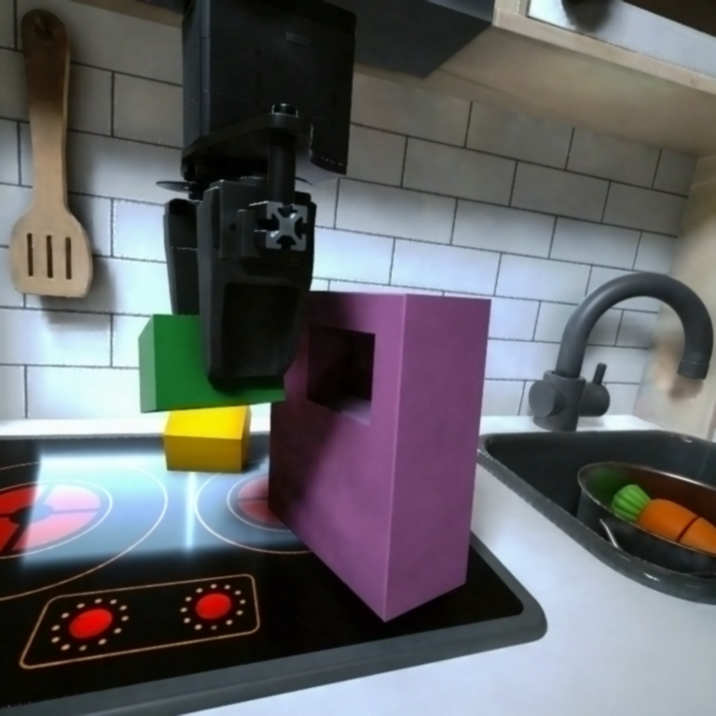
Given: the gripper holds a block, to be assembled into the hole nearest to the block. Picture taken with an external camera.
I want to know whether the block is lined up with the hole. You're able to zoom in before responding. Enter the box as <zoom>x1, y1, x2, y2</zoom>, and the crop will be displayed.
<zoom>130, 170, 500, 540</zoom>
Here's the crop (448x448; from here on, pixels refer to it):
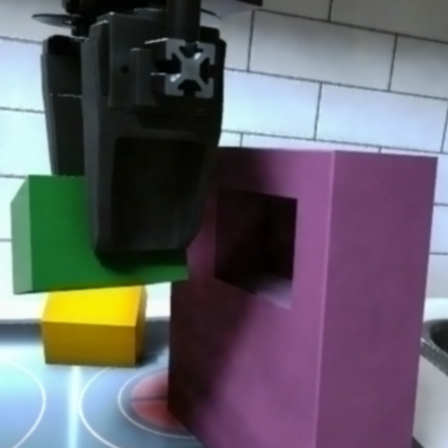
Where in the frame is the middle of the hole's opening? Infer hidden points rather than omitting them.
[250, 242]
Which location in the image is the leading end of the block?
[160, 237]
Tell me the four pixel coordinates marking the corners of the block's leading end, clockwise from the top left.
[137, 204], [182, 179], [188, 279], [141, 285]
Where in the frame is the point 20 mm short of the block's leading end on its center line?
[88, 239]
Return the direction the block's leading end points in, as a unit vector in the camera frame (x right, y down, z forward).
[0.85, -0.01, 0.53]
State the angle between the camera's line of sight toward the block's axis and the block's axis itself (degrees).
70
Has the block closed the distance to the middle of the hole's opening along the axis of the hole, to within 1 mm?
No
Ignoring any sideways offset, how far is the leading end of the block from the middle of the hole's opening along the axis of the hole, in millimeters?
24.9 mm
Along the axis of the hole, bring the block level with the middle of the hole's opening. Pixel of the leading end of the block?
[234, 234]
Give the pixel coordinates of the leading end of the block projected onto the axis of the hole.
[174, 247]
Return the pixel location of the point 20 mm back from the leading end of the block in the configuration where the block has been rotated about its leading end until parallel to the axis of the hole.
[89, 241]
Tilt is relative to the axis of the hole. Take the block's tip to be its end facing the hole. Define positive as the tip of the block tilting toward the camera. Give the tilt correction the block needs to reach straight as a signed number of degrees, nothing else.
-4
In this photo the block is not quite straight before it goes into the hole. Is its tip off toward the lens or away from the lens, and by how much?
Toward the lens, 4°
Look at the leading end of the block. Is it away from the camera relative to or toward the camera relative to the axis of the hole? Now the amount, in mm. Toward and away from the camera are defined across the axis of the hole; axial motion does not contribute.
9.2 mm away
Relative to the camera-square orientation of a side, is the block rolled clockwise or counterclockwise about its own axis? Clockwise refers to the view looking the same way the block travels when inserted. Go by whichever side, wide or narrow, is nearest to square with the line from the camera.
Counterclockwise
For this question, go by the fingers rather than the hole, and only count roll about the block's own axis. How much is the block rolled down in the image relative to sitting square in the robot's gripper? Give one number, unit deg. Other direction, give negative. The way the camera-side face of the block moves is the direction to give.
-21
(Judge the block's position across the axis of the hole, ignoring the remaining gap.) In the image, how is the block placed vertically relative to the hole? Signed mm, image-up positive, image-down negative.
+2.9 mm
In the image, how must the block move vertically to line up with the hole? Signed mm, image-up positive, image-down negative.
-2.9 mm
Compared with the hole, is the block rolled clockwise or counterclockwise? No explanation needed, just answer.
Counterclockwise
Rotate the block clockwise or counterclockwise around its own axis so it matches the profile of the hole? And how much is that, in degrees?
15° clockwise
